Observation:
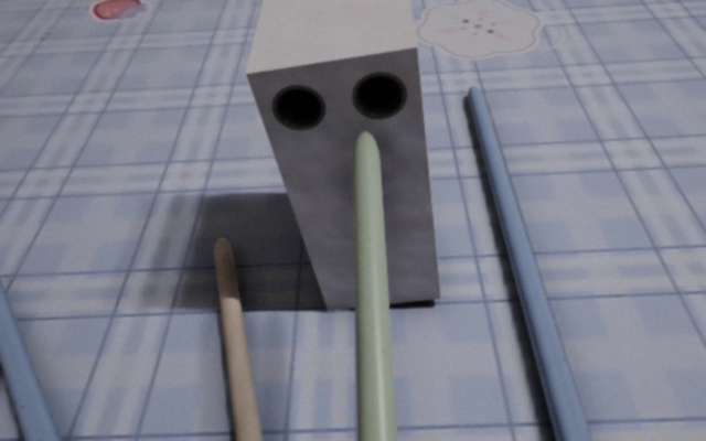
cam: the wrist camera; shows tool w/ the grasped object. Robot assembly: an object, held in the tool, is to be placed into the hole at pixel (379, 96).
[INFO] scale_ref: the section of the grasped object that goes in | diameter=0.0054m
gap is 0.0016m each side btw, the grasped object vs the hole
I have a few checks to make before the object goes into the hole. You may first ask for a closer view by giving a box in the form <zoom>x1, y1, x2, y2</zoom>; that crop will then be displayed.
<zoom>280, 50, 540, 310</zoom>
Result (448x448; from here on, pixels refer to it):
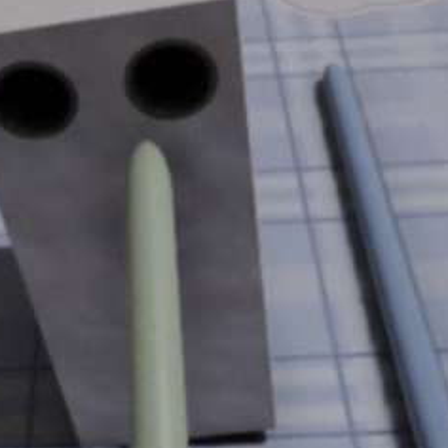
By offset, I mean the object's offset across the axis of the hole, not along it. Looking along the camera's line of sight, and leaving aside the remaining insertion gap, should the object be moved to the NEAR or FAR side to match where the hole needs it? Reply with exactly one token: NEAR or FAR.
NEAR
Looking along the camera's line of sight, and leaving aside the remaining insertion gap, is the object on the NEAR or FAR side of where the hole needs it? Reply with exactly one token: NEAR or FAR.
FAR
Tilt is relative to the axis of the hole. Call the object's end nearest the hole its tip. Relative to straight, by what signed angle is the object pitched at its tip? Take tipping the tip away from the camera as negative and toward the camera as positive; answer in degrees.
+14°
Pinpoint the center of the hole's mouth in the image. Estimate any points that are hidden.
[170, 80]
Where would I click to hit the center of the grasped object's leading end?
[146, 143]
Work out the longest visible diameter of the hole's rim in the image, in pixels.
80 px
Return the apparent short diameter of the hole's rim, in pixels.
68 px
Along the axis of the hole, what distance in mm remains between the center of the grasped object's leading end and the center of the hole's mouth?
1.6 mm
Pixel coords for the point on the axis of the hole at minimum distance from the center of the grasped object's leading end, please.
[171, 89]
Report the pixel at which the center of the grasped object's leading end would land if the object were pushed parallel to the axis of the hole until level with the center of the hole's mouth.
[145, 135]
